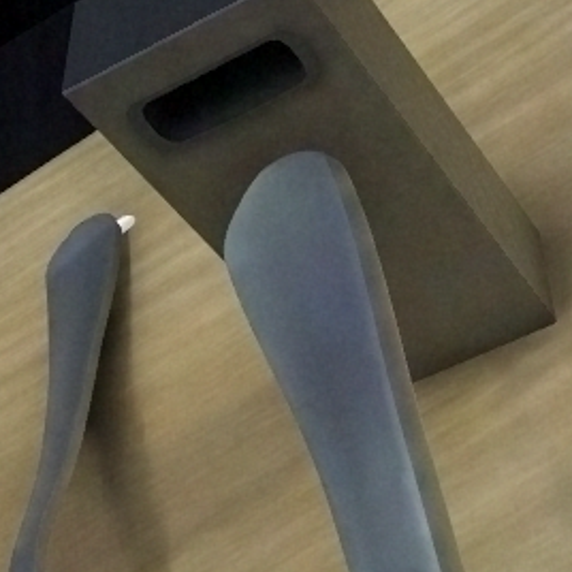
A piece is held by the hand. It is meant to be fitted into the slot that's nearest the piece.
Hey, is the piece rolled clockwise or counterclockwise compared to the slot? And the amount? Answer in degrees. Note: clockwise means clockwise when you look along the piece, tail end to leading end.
counterclockwise, 13°
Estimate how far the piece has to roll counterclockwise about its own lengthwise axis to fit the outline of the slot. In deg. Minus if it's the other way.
-13
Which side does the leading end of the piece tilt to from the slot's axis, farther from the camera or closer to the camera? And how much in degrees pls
0°
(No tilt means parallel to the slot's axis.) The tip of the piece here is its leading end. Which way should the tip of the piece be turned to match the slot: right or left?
Right
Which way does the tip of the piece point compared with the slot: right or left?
Left
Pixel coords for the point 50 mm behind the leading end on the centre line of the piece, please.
(375, 478)
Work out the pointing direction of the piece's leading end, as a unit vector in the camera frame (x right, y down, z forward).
[-0.29, -0.68, 0.67]
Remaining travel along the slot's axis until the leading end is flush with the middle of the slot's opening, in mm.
17.0 mm
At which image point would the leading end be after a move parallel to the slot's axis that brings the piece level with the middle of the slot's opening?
(271, 91)
